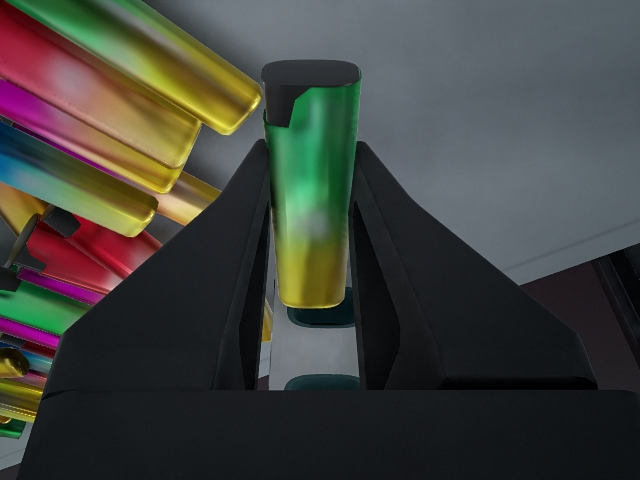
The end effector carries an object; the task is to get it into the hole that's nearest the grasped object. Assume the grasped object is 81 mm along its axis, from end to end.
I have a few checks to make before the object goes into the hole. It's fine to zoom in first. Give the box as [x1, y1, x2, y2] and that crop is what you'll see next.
[160, 60, 460, 360]
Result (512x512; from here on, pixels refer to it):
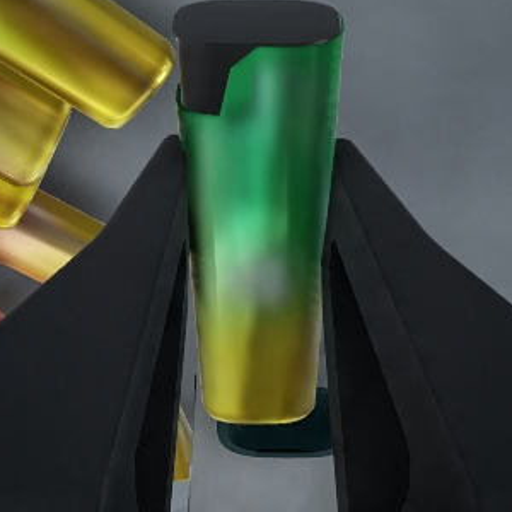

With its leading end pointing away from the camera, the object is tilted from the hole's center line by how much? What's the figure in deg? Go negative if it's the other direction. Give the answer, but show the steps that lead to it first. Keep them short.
If it were straight, the object would be seen about 22° from end-on
It's seen about 35° from end-on
Its back end leans 35 - 22 = 13° away from the camera, so its leading end points towards the camera
Answer: -13

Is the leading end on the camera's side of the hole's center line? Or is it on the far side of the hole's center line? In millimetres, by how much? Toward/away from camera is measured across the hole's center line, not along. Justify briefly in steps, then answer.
Leading end at [258, 404], hole at [285, 421]
Gap along the axis ≈ 14.7 mm
Pushed straight in, it lands at [257, 432]
Its miss has a component of 13.3 px towards the camera
Scale that way ≈ 4.63 px/mm
Offset = 13.3 / 4.63 = 2.9 mm
Answer: 2.9 mm to the camera's side

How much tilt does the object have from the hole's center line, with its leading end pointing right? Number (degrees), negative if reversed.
2

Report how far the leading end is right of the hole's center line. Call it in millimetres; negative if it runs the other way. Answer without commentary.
-5.5

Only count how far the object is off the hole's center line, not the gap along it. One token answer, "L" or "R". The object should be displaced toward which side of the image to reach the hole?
R
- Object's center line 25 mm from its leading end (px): [258, 318]
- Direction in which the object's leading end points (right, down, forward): [-0.01, 0.66, 0.75]
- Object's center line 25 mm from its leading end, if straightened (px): [260, 346]
